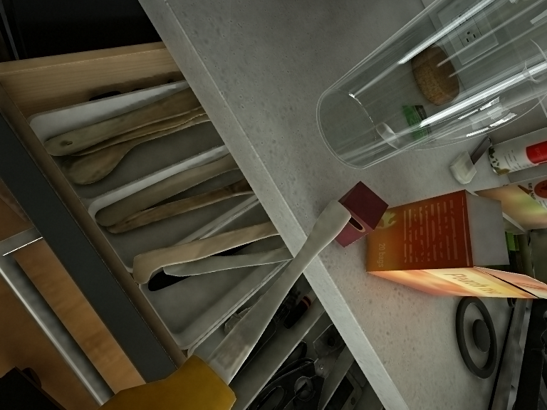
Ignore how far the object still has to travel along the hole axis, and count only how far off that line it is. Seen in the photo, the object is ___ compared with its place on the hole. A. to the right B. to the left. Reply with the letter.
B
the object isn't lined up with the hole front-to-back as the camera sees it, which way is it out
forward, toward the camera
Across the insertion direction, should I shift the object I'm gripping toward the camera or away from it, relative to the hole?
I should shift it away from the camera.
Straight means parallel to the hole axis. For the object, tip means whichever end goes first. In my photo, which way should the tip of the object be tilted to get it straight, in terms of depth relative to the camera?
Toward the camera
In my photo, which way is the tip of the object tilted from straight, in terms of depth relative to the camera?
Away from the camera
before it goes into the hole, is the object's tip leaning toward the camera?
no
